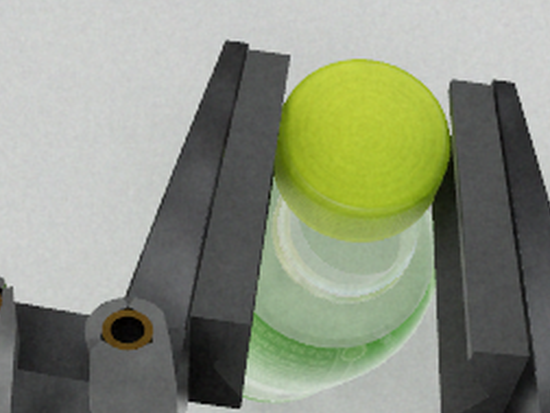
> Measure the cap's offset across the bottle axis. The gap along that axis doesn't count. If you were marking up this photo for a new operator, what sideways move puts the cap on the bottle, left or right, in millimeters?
Right, 5.4 mm

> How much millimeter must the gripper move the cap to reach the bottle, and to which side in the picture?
5.4 mm to the right

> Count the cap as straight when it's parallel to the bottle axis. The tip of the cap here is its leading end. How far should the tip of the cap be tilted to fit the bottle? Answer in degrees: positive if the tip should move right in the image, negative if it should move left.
-6°

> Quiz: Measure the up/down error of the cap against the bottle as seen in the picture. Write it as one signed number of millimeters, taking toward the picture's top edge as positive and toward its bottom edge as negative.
+3.5 mm

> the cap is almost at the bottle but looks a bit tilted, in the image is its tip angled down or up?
its tip is angled down.
